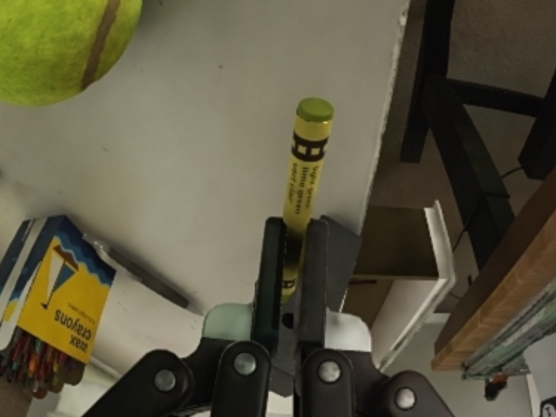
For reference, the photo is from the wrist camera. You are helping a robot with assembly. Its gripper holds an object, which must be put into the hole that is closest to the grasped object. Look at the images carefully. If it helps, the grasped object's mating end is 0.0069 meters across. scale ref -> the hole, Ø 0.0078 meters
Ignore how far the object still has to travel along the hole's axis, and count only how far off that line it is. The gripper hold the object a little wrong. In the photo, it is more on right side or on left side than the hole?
Left side
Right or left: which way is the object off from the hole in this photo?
It's off to the left.
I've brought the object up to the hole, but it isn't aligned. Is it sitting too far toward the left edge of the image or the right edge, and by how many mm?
The left edge, 6.6 mm
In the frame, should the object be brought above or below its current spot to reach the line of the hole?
Below
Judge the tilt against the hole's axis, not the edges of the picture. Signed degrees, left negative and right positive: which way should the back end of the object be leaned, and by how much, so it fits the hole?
+16°
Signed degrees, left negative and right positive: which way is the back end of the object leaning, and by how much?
-16°
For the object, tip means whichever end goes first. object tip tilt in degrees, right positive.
16
